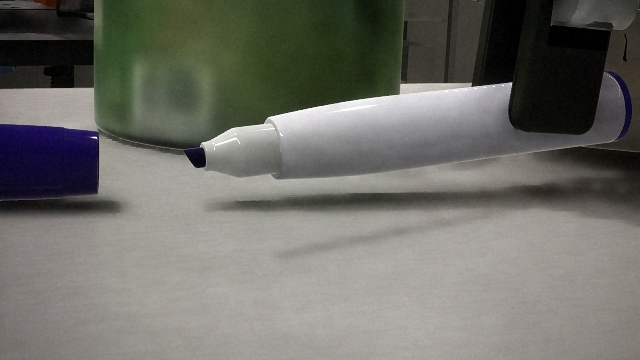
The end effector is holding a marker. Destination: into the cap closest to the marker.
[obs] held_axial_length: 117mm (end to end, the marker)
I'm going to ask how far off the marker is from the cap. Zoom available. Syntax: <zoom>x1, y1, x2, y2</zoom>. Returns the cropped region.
<zoom>30, 0, 330, 300</zoom>
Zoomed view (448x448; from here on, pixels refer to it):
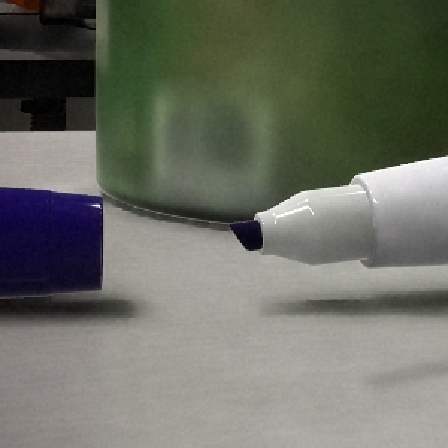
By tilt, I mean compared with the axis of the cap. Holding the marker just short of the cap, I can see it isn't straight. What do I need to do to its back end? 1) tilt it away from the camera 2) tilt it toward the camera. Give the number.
2
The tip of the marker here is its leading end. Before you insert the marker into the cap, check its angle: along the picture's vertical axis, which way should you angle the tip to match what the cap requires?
Up
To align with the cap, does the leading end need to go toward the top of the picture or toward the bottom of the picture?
down
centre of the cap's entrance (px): (102, 243)
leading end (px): (229, 232)
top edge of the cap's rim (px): (102, 202)
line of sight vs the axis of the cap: 89 degrees
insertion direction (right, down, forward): [-0.99, -0.01, -0.16]
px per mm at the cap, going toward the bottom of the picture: 6.5
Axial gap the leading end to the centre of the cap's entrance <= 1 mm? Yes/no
no
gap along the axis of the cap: 19 mm
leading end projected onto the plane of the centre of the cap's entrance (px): (102, 231)
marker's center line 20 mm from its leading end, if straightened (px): (357, 233)
